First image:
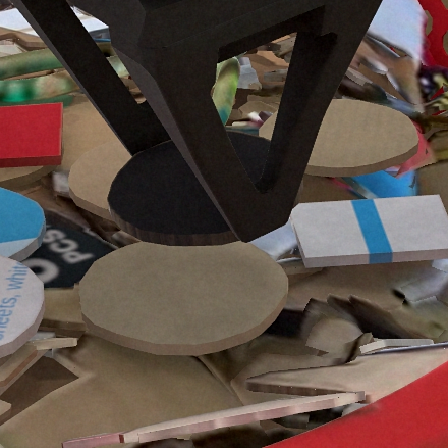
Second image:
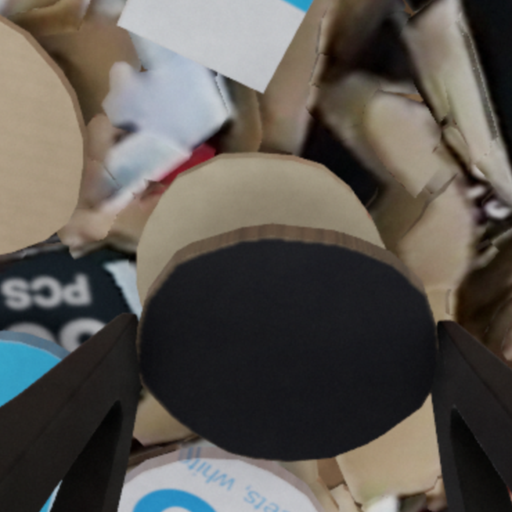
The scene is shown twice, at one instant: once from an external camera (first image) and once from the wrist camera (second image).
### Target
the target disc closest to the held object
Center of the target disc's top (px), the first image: (182, 285)
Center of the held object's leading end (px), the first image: (206, 191)
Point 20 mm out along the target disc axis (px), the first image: (180, 224)
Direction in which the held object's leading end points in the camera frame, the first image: [0.12, 0.86, 0.50]
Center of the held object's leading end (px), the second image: (286, 344)
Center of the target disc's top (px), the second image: (259, 278)
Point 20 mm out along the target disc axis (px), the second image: (254, 328)
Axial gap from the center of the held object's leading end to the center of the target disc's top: 32 mm
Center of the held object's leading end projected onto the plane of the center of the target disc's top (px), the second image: (287, 259)
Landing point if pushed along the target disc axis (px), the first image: (209, 290)
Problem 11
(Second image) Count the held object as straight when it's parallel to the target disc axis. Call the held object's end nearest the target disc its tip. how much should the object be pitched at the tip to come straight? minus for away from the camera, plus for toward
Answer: -6.8°
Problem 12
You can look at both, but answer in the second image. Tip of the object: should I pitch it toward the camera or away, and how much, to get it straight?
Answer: Away, 6.8°
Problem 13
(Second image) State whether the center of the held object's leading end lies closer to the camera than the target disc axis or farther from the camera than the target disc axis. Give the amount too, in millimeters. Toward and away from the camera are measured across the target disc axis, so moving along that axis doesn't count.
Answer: Closer, 5 mm
